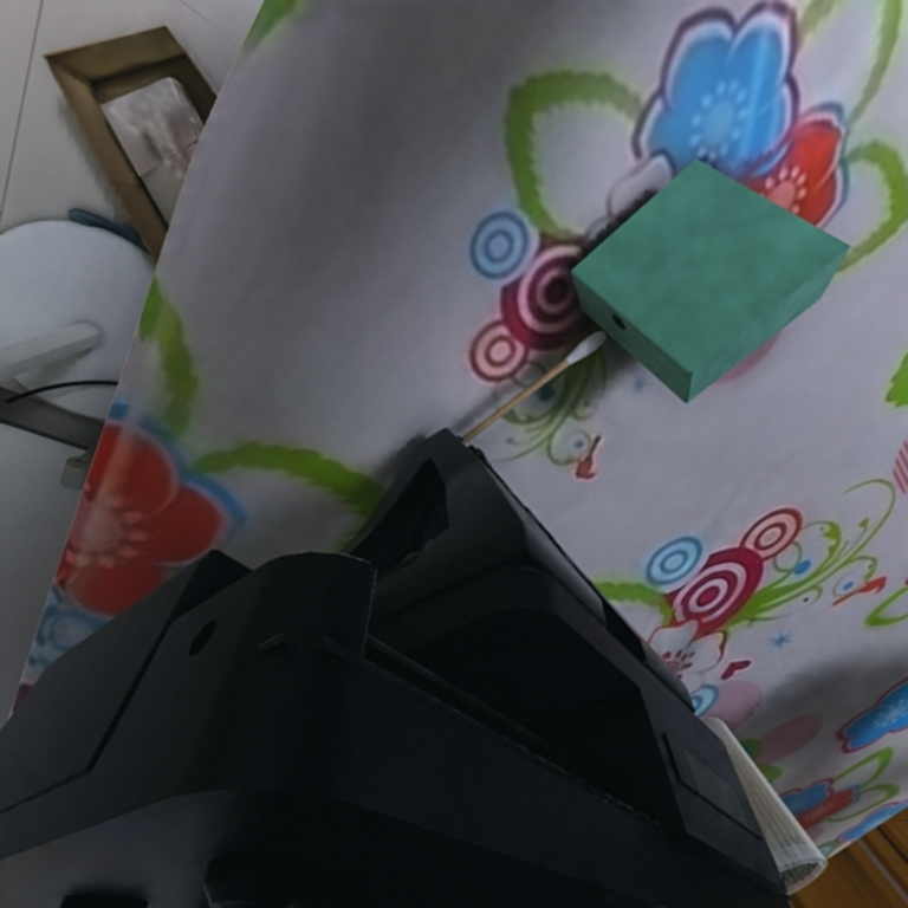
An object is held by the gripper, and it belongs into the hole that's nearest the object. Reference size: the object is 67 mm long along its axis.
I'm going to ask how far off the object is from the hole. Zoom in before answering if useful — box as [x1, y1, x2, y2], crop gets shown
[510, 300, 660, 450]
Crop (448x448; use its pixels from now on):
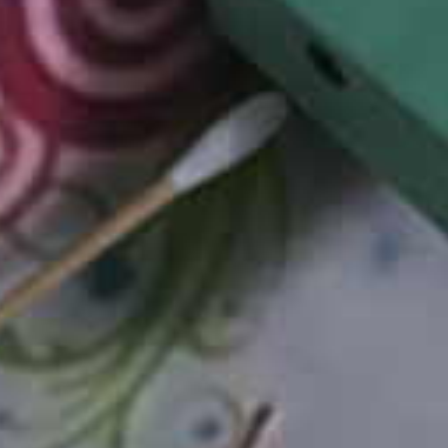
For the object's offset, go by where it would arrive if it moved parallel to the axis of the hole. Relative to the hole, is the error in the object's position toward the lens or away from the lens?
Away from the lens
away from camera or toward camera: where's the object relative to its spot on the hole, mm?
away from camera, 5.6 mm
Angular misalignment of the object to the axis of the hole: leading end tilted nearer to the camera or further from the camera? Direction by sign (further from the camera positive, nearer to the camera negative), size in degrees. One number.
-4.2
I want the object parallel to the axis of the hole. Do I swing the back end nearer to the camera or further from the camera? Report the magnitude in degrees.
Nearer, 4.2°
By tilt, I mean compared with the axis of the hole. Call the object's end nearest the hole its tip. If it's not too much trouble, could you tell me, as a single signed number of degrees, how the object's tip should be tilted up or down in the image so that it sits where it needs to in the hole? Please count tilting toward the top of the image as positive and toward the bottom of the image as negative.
+3.5°
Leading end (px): (285, 98)
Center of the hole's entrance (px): (325, 64)
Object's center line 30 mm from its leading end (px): (15, 302)
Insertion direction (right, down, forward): [0.75, -0.64, -0.17]
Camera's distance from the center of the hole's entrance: 12.5 cm
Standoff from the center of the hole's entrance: 2.8 mm
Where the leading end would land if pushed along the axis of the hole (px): (311, 76)
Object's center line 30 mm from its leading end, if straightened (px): (26, 317)
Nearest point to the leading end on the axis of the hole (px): (298, 87)
